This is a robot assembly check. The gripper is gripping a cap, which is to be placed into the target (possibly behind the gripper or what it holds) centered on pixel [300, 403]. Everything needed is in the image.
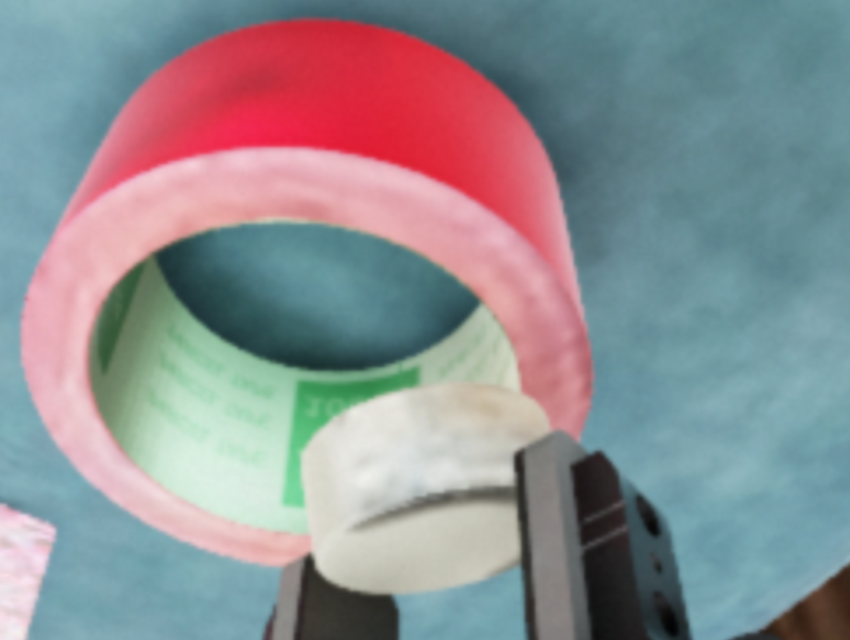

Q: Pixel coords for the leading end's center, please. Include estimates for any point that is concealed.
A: [424, 446]
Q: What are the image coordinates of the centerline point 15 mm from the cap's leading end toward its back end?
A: [442, 530]
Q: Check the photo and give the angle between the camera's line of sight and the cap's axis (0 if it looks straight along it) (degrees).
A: 63°
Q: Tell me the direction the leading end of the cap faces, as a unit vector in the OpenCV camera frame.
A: [-0.20, -0.76, 0.62]
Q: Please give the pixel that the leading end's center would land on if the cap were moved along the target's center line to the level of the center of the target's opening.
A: [424, 402]
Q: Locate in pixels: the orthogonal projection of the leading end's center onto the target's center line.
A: [294, 447]
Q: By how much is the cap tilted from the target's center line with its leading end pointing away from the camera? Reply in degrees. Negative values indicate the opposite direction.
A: -14
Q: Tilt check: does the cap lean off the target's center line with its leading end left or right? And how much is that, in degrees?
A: left, 12°
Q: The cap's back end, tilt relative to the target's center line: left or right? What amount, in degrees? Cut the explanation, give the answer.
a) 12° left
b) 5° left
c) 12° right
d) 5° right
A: c
